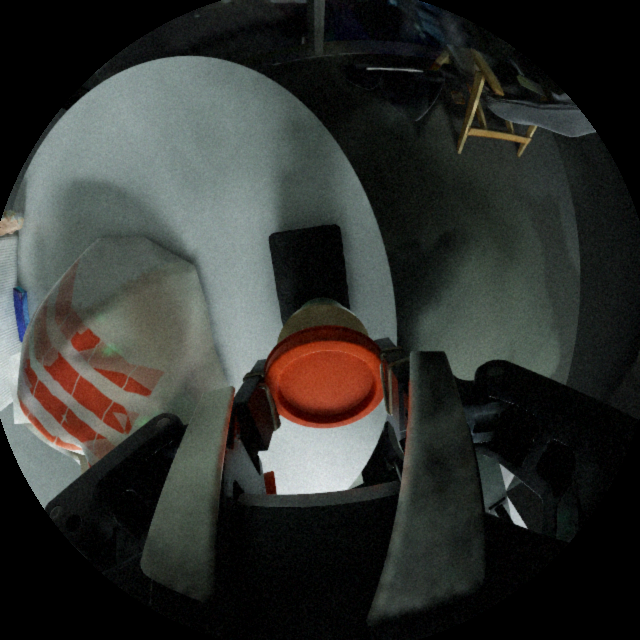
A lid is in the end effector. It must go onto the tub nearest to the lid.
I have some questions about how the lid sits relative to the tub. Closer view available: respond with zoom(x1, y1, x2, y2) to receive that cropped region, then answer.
zoom(210, 260, 450, 500)
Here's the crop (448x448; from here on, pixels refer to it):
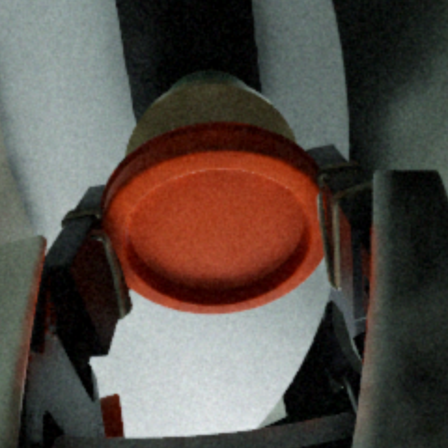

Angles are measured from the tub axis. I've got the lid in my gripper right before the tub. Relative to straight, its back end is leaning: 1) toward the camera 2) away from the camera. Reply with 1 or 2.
2

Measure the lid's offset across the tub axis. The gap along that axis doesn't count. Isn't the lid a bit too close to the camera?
No

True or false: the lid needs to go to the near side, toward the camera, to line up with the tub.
True

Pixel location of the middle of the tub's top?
(212, 172)

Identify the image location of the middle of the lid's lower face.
(216, 223)

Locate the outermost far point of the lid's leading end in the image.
(222, 296)

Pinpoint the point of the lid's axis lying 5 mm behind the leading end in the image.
(217, 239)

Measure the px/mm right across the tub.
3.8

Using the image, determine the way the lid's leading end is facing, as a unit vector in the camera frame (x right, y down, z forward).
[-0.03, -0.45, 0.89]

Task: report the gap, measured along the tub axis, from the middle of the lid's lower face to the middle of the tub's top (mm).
19.7

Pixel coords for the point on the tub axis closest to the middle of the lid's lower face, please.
(215, 207)

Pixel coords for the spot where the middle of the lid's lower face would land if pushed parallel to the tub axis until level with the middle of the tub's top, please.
(213, 186)

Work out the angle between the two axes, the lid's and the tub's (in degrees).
12
